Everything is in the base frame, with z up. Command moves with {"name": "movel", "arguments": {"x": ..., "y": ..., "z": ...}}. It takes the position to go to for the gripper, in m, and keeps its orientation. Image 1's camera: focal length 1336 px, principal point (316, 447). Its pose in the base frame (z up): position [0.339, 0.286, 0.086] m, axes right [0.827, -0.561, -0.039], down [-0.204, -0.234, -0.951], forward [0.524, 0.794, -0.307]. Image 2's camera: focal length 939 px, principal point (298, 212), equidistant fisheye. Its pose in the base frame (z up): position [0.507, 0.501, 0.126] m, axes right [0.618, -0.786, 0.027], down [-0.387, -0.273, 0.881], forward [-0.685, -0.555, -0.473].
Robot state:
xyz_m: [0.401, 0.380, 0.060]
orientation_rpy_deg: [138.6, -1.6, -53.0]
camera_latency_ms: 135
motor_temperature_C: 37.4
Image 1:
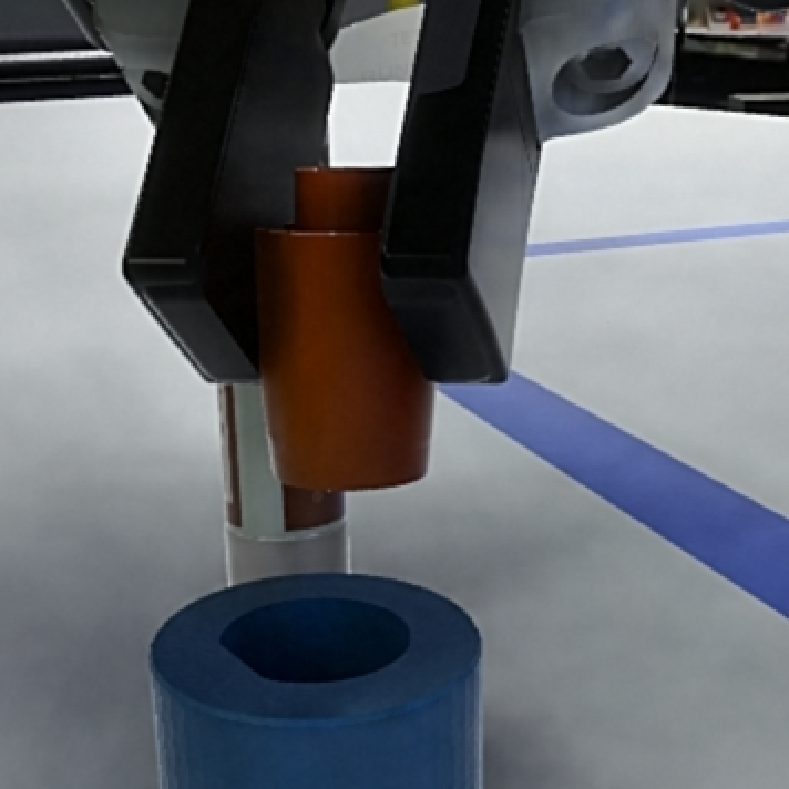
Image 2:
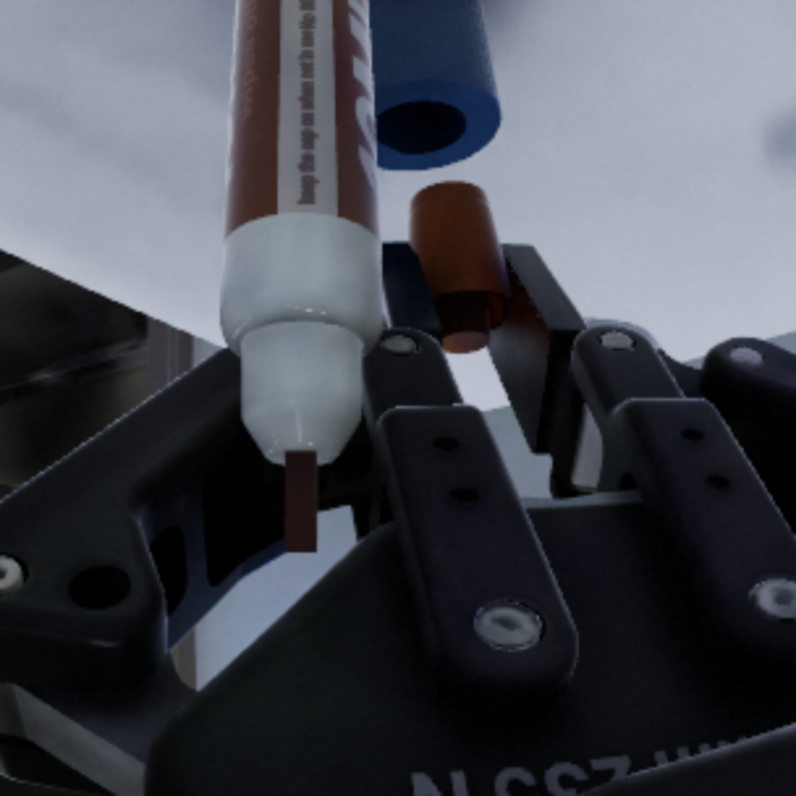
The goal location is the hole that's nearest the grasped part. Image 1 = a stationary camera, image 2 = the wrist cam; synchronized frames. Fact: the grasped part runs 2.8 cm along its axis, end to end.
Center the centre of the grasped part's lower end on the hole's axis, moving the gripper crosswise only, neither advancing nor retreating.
{"name": "movel", "arguments": {"x": 0.398, "y": 0.382, "z": 0.060}}
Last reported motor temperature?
37.4 C
